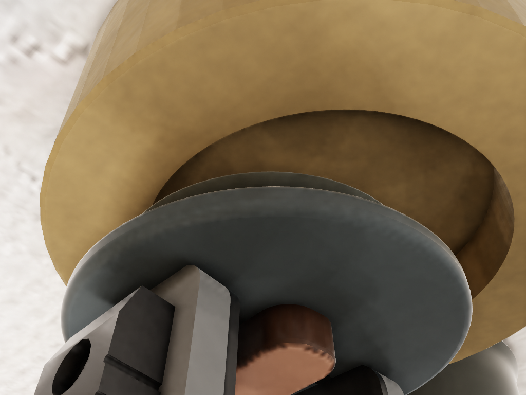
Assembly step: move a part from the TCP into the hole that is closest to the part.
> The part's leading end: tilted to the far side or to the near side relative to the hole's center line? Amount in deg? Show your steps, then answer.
If it were straight, the part would be seen about 52° from end-on
It's seen about 53° from end-on
Its rear end leans 53 - 52 = 1° to the far side, so its leading end points to the near side
So: 1° to the near side

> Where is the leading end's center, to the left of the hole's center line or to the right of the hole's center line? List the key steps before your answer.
Leading end at (265, 278), hole at (326, 257)
Gap along the axis ≈ 8.5 mm
Pushed straight in, it lands at (264, 239)
Its miss has a component of 60.3 px left
Scale that way ≈ 5.58 px/mm
Offset = 60.3 / 5.58 = 10.8 mm
So: Left

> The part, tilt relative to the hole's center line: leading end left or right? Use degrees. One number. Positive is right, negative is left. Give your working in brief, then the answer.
Leading end at (265, 278)
10 mm back along its center line: (267, 330)
If it were straight, that would be at (265, 330)
The difference has a component of 1.2 px right
At about 6.48 px/mm, that's 1.2 / 6.48 = 0.2 mm
Its rear end leans asin(0.2 / 10) = 1° that way, so its leading end points left
So: -1

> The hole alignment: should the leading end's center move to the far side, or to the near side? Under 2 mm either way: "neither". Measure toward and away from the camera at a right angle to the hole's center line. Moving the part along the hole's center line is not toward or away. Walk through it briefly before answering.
Leading end at (265, 278), hole at (326, 257)
Gap along the axis ≈ 8.5 mm
Pushed straight in, it lands at (264, 239)
Its miss has a component of 21.0 px to the near side
Scale that way ≈ 3.62 px/mm
Offset = 21.0 / 3.62 = 5.8 mm
So: Far side
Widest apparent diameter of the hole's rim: 370 px
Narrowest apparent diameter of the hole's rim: 240 px
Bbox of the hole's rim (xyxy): [145, 109, 514, 352]
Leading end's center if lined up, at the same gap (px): (330, 295)
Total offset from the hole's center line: 12.3 mm
